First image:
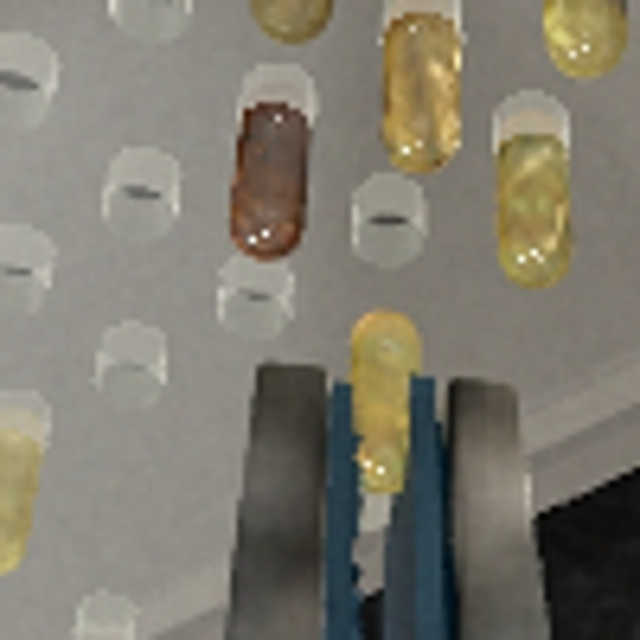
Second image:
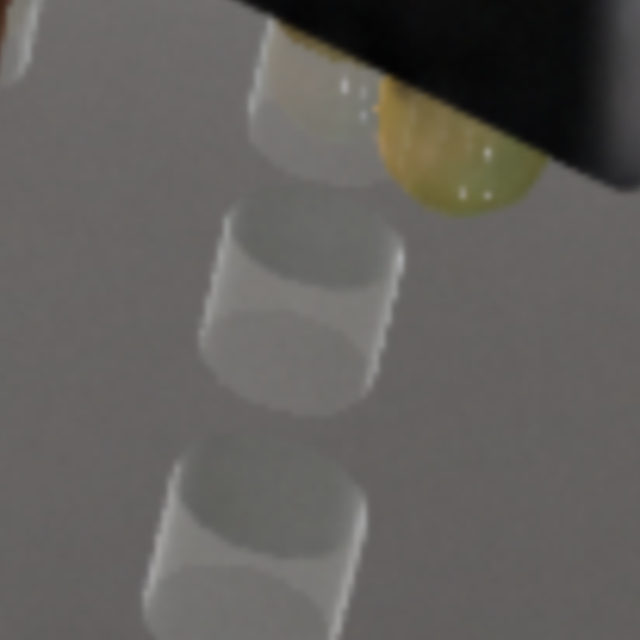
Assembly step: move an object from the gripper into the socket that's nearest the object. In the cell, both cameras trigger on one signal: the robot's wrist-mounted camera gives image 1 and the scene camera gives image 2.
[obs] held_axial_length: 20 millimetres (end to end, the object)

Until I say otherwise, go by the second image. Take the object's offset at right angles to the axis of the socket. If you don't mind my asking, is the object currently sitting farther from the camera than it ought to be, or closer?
closer

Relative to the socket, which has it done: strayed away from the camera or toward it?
toward

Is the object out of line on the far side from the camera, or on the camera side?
On the camera side, 3.0 mm.

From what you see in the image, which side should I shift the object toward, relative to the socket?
The left

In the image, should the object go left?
Yes
